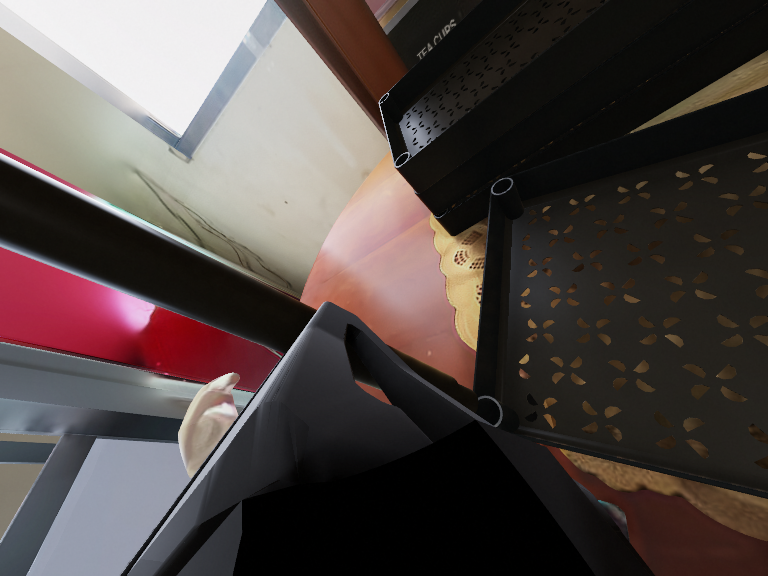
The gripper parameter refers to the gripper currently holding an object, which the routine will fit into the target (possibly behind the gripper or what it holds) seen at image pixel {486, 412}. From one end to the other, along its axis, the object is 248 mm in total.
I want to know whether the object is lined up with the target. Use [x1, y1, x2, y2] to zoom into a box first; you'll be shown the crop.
[420, 360, 520, 460]
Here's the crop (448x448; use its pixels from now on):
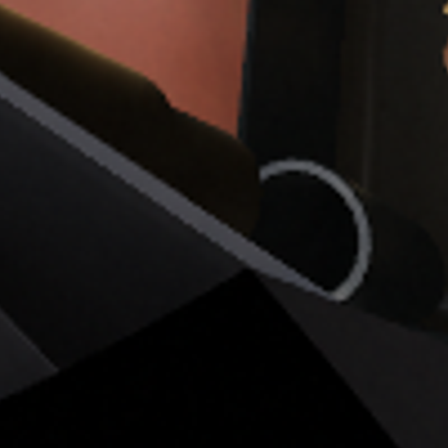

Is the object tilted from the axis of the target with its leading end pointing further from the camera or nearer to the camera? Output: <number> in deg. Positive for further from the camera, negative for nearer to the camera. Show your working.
If it were straight, the object would be seen about 24° from end-on
It's seen about 36° from end-on
Its back end leans 36 - 24 = 12° further from the camera, so its leading end points nearer to the camera
Answer: -12
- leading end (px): x=210, y=194
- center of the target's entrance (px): x=298, y=233
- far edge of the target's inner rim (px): x=244, y=212
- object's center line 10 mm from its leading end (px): x=154, y=169
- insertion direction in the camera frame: [0.62, 0.45, 0.65]
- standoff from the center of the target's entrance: 26.2 mm
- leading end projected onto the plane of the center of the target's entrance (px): x=298, y=229
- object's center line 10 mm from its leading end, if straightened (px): x=170, y=177
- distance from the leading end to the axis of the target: 0.5 mm
